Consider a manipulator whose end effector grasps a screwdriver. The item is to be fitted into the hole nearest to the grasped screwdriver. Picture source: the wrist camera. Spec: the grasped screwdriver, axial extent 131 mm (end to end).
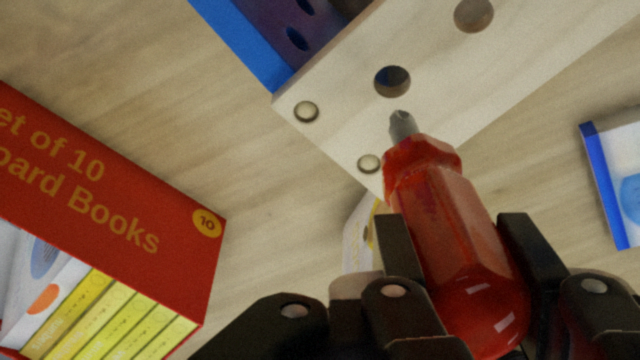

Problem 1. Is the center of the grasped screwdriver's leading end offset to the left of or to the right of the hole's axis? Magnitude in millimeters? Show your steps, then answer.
Leading end at (397, 114), hole at (392, 82)
Gap along the axis ≈ 21.5 mm
Pushed straight in, it lands at (394, 86)
Its miss has a component of 1.8 px to the right
Scale that way ≈ 2.52 px/mm
Offset = 1.8 / 2.52 = 0.7 mm
Answer: right, 0.7 mm

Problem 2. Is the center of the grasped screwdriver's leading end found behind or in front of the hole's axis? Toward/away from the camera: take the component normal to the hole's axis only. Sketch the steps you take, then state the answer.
Leading end at (397, 114), hole at (392, 82)
Gap along the axis ≈ 21.5 mm
Pushed straight in, it lands at (394, 86)
Its miss has a component of 4.3 px away from the viewer
Scale that way ≈ 2.2 px/mm
Offset = 4.3 / 2.2 = 2.0 mm
Answer: behind

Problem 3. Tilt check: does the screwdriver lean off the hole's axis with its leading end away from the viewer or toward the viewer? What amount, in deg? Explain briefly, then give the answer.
Leading end at (397, 114)
50 mm back along its center line: (417, 167)
If it were straight, that would be at (405, 196)
The difference has a component of 25.7 px toward the viewer
At about 2.53 px/mm, that's 25.7 / 2.53 = 10.2 mm
Its tail end leans asin(10.2 / 50) = 12° that way, so its leading end points away from the viewer
Answer: away, 12°

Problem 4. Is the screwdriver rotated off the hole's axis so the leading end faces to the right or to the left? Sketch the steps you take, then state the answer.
Leading end at (397, 114)
50 mm back along its center line: (417, 167)
If it were straight, that would be at (405, 196)
The difference has a component of 14.4 px to the right
At about 3.21 px/mm, that's 14.4 / 3.21 = 4.5 mm
Its tail end leans asin(4.5 / 50) = 5° that way, so its leading end points to the left
Answer: left
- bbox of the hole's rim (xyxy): [373, 65, 410, 98]
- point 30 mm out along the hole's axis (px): (396, 122)
